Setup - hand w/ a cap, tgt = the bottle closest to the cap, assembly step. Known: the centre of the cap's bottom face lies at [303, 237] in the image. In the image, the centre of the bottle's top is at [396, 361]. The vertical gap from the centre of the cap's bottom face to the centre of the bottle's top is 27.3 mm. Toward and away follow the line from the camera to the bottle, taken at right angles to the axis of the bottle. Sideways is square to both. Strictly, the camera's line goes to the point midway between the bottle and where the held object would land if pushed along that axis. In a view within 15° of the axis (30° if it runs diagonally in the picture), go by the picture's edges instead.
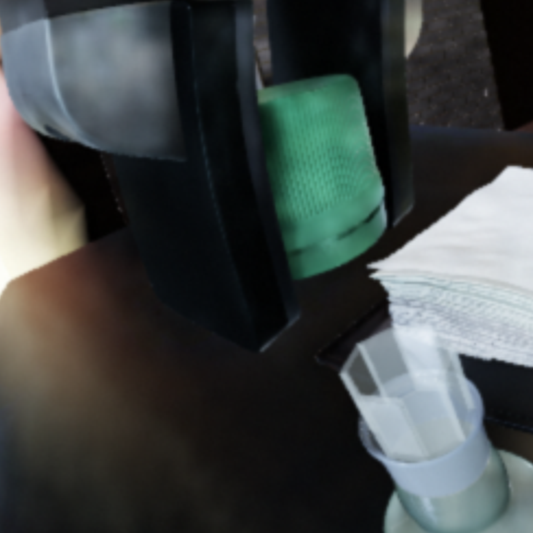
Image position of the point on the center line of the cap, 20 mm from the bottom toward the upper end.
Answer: [266, 101]

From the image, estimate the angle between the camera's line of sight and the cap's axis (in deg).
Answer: 67 degrees

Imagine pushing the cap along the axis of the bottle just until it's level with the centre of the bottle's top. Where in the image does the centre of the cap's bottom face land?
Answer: [361, 372]

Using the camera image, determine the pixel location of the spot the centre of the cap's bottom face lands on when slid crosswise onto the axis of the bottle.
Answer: [344, 225]

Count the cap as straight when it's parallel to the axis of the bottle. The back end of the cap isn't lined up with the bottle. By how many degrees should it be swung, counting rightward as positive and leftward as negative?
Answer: -3°

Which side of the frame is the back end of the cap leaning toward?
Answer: Right

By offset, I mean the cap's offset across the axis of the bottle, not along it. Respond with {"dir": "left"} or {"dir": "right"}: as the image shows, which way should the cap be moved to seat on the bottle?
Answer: {"dir": "right"}
